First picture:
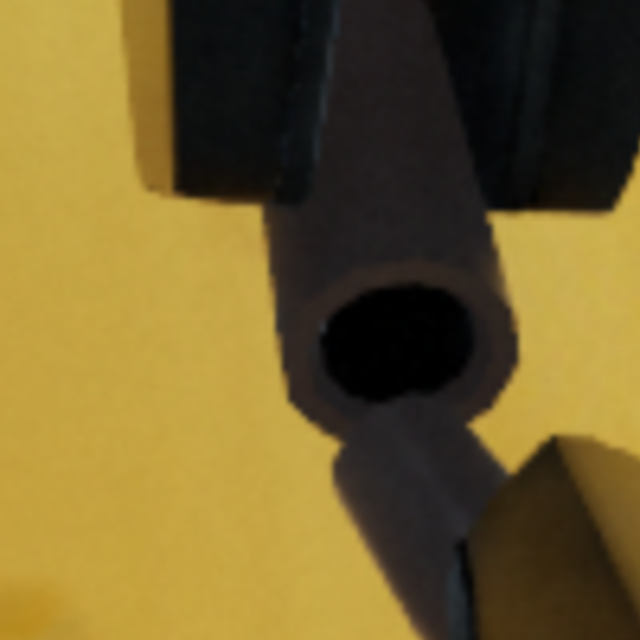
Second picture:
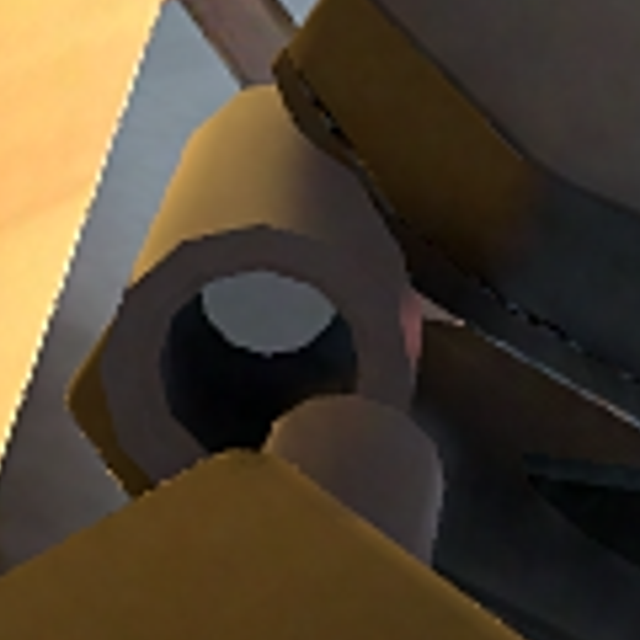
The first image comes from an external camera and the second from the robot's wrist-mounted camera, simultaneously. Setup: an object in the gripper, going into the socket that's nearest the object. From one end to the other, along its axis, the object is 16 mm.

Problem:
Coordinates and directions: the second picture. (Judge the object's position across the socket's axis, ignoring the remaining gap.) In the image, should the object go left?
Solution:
Yes

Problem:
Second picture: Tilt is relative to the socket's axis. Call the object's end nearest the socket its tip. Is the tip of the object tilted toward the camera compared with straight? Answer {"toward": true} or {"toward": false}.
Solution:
{"toward": true}
